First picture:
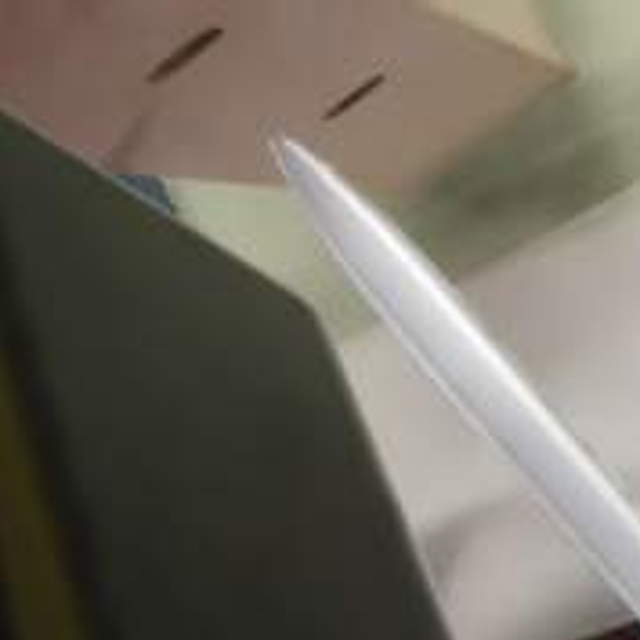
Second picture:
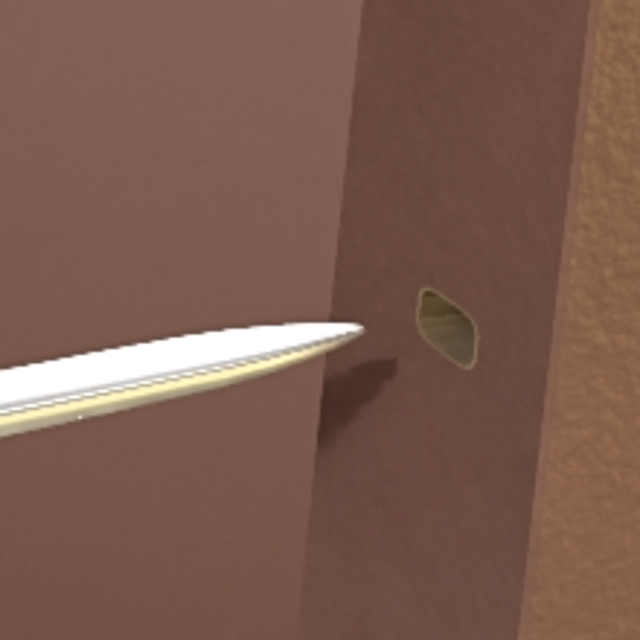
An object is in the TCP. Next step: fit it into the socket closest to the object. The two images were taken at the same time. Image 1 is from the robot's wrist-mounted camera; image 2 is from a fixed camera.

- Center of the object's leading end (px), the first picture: (272, 133)
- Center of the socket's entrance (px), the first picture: (184, 55)
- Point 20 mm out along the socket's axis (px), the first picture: (355, 309)
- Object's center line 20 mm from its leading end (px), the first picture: (469, 363)
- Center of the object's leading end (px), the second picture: (361, 328)
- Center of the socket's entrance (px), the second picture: (447, 328)
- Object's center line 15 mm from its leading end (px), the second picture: (161, 370)
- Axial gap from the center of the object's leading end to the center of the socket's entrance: 7.9 mm
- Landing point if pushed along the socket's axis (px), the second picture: (473, 314)
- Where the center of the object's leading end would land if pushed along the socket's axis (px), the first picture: (202, 29)

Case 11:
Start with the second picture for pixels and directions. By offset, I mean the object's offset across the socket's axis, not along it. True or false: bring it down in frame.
True

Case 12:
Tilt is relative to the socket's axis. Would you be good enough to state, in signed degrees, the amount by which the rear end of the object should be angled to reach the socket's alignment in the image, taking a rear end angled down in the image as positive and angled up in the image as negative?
-4°

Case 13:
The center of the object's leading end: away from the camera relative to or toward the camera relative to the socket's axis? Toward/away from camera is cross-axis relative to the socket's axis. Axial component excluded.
Toward

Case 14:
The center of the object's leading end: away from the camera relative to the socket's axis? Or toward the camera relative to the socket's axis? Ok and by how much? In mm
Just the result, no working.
3.3 mm toward

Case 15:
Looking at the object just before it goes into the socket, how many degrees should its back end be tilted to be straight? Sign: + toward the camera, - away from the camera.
-7°

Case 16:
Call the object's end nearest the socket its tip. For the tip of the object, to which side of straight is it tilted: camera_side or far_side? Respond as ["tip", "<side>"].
["tip", "far_side"]
